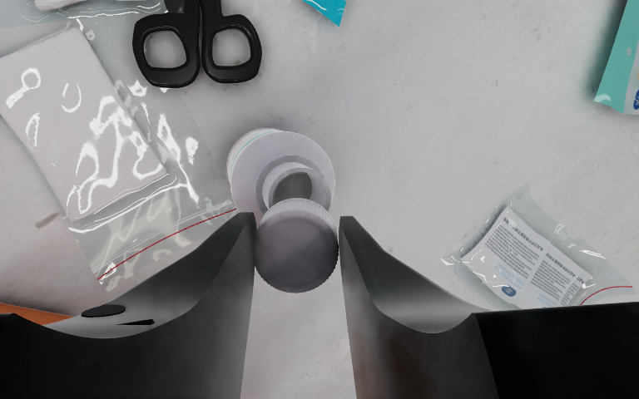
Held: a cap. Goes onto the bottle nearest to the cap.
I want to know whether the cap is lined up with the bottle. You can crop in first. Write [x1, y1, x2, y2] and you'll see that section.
[190, 110, 410, 330]
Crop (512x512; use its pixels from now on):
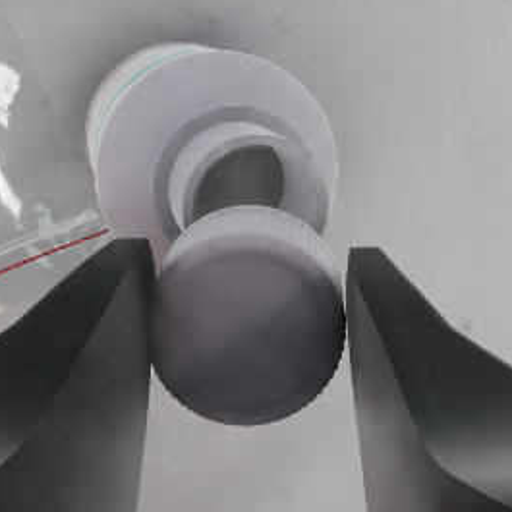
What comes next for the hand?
Tilt the cap's rear end 12 degrees right, pivoting on its leading end. Move the cap 2 mm right and 13 mm toward the top of the picture. Then guide it straight on.
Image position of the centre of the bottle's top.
(256, 208)
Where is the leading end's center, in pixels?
(249, 296)
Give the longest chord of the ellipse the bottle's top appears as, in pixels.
151 px
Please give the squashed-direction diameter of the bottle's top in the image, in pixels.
144 px
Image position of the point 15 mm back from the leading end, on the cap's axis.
(246, 322)
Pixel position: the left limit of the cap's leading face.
(157, 296)
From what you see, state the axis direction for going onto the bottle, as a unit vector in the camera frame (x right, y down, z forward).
[-0.23, -0.17, 0.96]
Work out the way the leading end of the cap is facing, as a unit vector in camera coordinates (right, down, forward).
[-0.01, -0.17, 0.99]
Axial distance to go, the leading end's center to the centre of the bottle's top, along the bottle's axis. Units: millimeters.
Unclear from nearly end-on: about 0 to 13 mm. A side view would settle it.
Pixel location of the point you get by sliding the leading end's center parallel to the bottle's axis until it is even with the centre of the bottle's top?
(246, 290)
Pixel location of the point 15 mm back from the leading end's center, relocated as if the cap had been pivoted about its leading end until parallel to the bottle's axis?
(269, 323)
